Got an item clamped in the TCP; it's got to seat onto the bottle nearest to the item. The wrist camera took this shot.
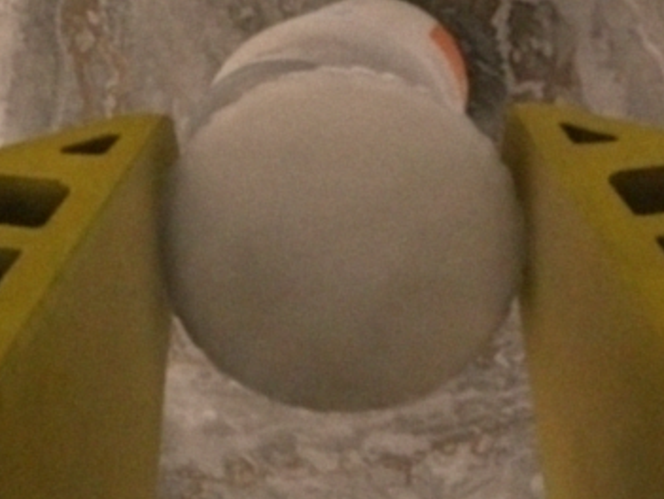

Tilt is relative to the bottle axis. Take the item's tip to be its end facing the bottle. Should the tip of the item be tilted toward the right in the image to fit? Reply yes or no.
yes
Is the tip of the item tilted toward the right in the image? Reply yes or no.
no
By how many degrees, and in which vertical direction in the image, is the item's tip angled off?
9° down
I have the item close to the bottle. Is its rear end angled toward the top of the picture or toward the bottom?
Top
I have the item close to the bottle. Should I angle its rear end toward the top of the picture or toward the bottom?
Bottom
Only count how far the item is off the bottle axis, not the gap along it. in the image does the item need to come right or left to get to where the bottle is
left
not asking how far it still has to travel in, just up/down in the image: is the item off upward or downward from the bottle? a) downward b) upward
a
